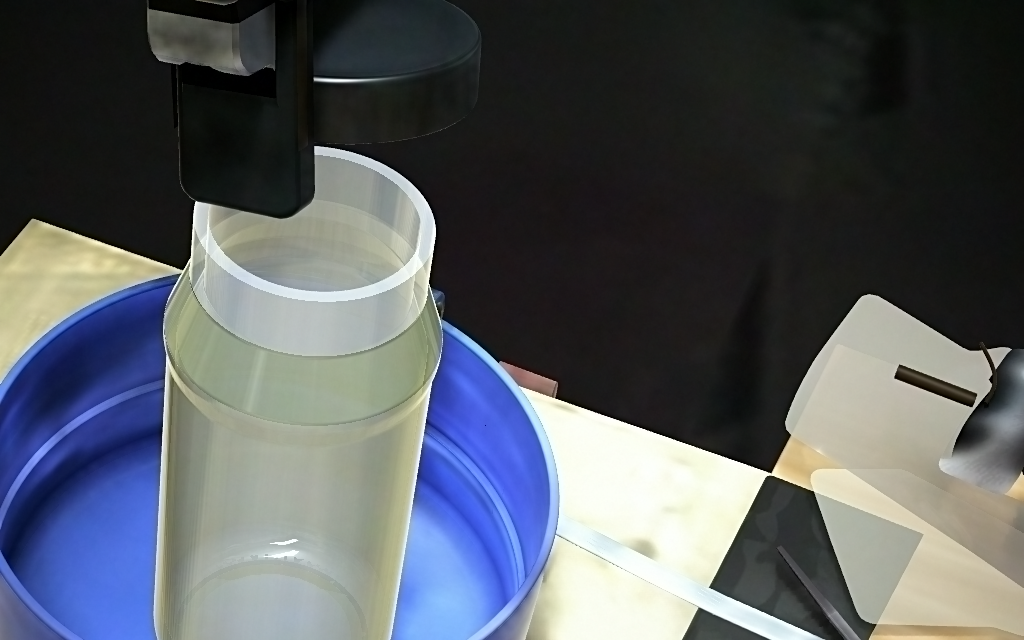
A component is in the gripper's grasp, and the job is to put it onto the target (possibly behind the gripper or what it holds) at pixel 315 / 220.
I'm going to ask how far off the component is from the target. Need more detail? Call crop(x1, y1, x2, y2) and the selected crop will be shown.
crop(70, 0, 540, 470)
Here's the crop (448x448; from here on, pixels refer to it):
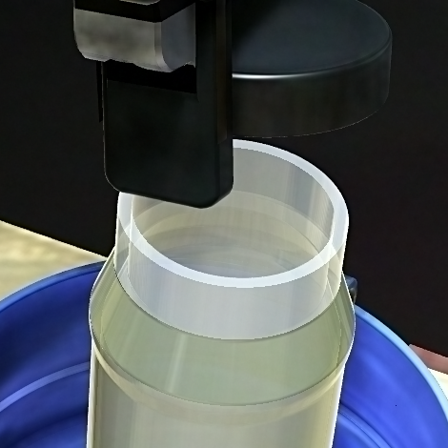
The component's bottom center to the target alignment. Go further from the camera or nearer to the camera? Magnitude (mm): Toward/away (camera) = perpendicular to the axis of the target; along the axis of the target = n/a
25 mm nearer
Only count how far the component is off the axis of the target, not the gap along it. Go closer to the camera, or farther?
Closer.
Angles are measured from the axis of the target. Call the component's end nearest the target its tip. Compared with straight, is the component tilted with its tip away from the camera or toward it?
It's tilted with its tip toward the camera.
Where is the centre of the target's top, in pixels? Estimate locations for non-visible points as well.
(233, 210)
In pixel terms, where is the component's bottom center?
(249, 82)
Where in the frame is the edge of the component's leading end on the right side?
(388, 91)
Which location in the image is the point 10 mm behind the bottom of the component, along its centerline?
(252, 30)
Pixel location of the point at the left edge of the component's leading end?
(110, 74)
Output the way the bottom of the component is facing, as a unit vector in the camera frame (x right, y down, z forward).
[-0.08, 0.89, 0.46]
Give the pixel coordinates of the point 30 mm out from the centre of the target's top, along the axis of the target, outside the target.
(248, 71)
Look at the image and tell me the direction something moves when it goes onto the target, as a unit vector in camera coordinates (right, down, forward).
[-0.13, 0.74, 0.66]
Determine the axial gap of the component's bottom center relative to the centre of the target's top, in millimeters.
10
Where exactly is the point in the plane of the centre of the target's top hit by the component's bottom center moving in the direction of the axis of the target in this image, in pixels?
(245, 125)
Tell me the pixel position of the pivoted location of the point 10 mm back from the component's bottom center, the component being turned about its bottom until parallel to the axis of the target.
(254, 37)
